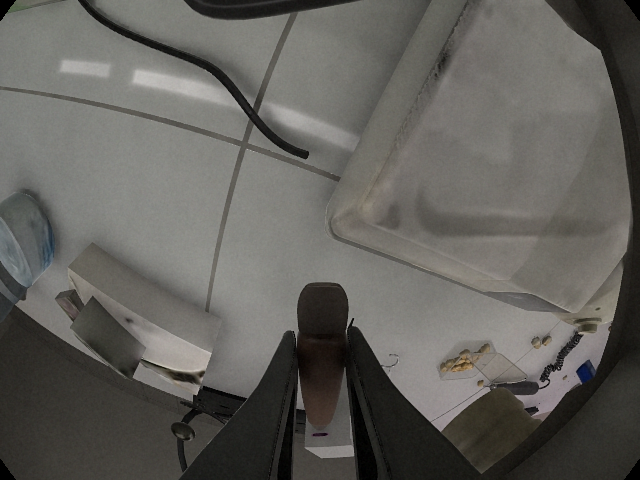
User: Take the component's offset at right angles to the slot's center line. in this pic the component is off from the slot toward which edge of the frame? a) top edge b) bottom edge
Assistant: a
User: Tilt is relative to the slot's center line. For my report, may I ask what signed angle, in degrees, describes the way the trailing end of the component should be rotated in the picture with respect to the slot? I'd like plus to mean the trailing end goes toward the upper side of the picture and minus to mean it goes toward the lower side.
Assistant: +6°
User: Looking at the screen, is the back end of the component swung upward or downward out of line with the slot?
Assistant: downward
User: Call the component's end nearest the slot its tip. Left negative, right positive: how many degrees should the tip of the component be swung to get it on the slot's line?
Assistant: 17°
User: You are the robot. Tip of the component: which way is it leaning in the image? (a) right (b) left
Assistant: b
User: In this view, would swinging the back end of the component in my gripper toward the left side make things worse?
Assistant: No
